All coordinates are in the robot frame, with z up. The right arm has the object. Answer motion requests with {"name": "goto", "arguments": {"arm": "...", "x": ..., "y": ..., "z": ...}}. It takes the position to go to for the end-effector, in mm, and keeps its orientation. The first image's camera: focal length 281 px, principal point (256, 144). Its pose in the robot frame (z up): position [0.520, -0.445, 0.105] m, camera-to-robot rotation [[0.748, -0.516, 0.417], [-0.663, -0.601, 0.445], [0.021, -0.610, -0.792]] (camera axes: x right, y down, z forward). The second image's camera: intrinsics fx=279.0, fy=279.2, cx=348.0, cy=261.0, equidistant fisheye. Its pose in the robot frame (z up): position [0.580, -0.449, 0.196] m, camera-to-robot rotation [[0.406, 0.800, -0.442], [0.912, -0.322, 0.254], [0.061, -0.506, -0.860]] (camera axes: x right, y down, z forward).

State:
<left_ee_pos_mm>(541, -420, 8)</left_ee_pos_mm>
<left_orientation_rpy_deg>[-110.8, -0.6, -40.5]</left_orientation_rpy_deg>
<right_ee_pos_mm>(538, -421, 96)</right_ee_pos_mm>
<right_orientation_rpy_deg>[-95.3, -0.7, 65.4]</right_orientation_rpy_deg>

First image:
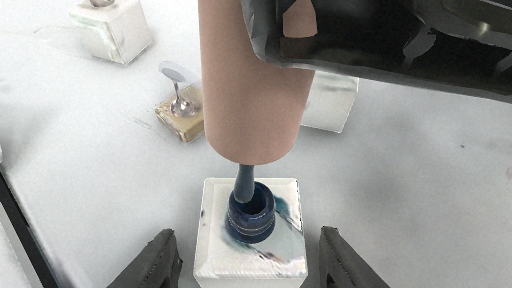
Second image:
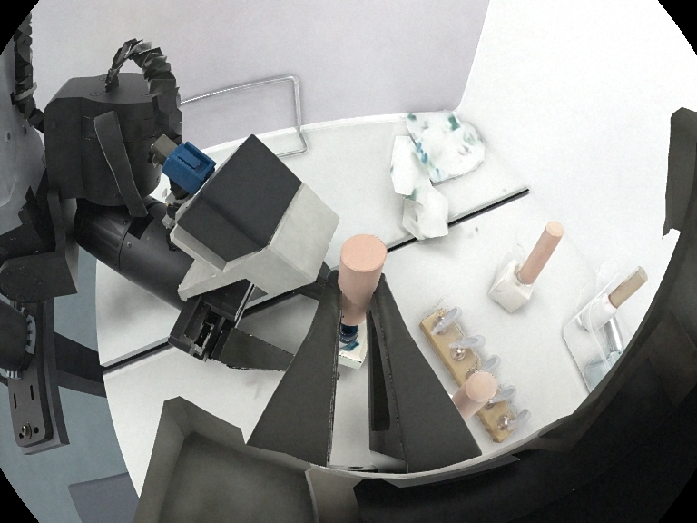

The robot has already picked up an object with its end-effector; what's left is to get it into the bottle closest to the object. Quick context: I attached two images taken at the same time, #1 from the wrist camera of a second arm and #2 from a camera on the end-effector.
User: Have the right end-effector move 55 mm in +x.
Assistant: {"name": "goto", "arguments": {"arm": "right", "x": 593, "y": -421, "z": 96}}

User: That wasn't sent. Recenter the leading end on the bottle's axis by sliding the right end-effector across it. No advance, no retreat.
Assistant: {"name": "goto", "arguments": {"arm": "right", "x": 540, "y": -422, "z": 96}}
